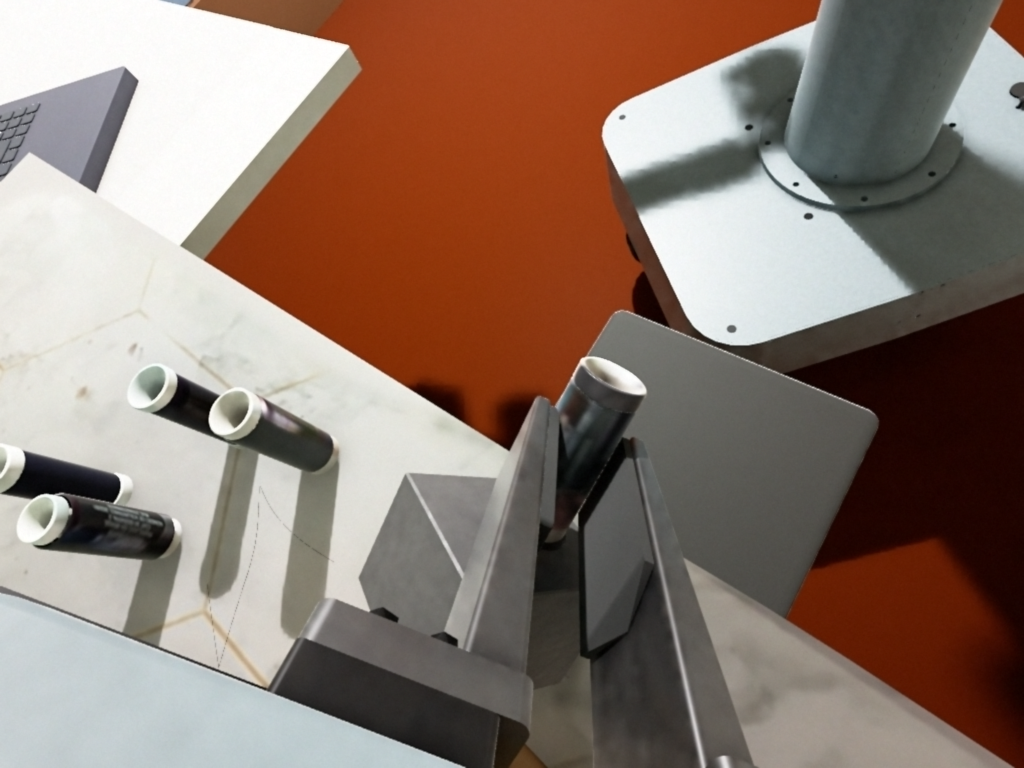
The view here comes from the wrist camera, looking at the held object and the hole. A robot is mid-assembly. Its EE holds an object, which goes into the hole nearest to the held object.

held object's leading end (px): x=535, y=519
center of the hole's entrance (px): x=531, y=523
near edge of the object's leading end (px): x=525, y=536
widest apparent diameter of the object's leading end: 65 px
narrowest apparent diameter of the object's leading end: 37 px
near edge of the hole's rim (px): x=521, y=541
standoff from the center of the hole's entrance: 1.9 mm
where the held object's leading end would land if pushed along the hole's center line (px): x=532, y=524
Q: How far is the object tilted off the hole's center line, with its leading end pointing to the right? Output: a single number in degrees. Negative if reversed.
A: 0
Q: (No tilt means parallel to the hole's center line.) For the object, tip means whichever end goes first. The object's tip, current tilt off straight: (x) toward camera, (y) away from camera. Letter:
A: y
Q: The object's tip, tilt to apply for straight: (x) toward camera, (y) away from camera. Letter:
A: x
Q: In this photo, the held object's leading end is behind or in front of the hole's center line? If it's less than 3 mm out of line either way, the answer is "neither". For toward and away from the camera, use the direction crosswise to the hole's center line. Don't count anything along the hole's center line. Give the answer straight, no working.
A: neither
